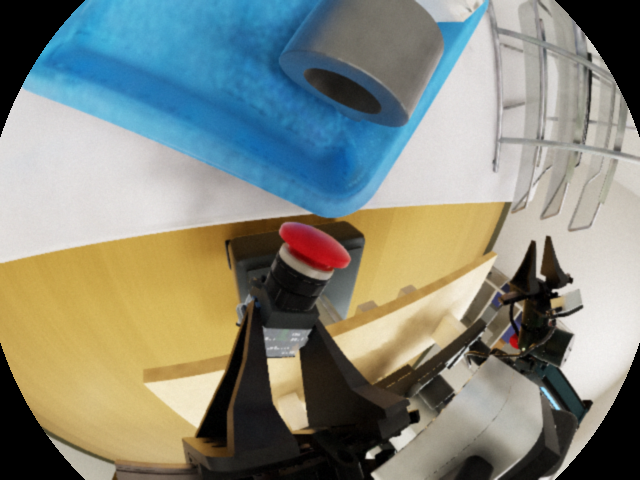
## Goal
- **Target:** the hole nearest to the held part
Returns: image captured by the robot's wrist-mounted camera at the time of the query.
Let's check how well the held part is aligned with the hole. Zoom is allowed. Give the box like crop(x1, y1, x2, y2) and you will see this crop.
crop(180, 60, 560, 440)
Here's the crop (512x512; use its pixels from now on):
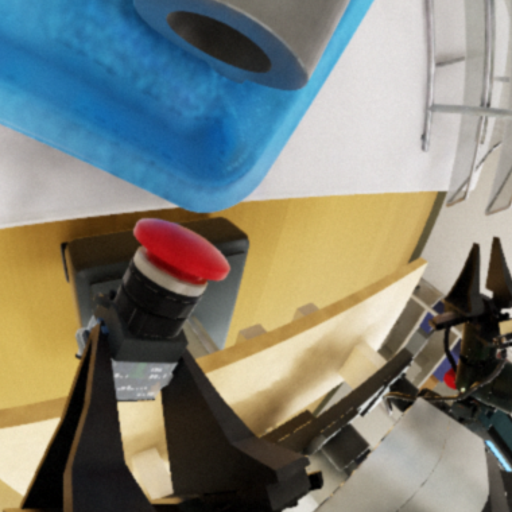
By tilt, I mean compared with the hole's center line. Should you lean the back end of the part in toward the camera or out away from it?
away
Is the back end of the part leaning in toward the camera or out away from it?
toward
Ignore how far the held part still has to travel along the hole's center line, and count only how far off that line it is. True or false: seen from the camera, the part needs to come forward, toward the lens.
False
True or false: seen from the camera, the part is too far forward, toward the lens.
True
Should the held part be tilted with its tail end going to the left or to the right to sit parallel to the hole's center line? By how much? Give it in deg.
0 deg
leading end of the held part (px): [190, 233]
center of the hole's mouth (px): [218, 43]
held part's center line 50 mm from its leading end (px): [135, 337]
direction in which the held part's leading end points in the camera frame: [0.46, -0.86, -0.21]
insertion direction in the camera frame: [0.46, -0.84, -0.29]
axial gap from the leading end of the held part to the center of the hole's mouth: 67.6 mm
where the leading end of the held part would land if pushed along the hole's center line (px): [277, 71]
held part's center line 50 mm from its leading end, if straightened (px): [137, 332]
